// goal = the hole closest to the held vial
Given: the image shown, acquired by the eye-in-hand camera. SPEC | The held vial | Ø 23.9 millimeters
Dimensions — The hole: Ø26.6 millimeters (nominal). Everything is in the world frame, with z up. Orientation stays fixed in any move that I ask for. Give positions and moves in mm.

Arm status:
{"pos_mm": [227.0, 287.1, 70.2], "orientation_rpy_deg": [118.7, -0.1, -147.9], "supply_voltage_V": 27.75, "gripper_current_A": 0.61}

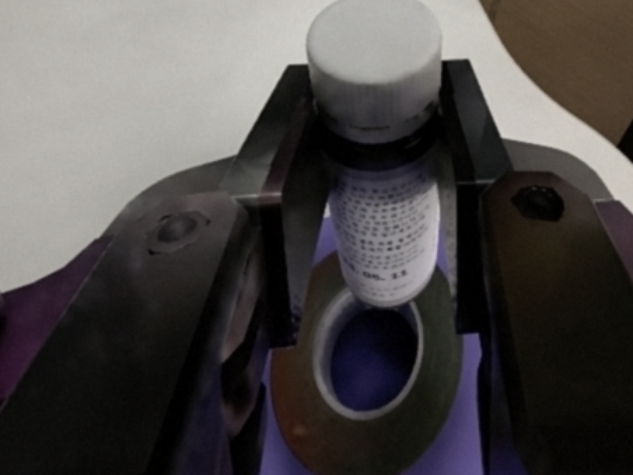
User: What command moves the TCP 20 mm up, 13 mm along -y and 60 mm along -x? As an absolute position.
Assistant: [167.0, 274.1, 90.2]
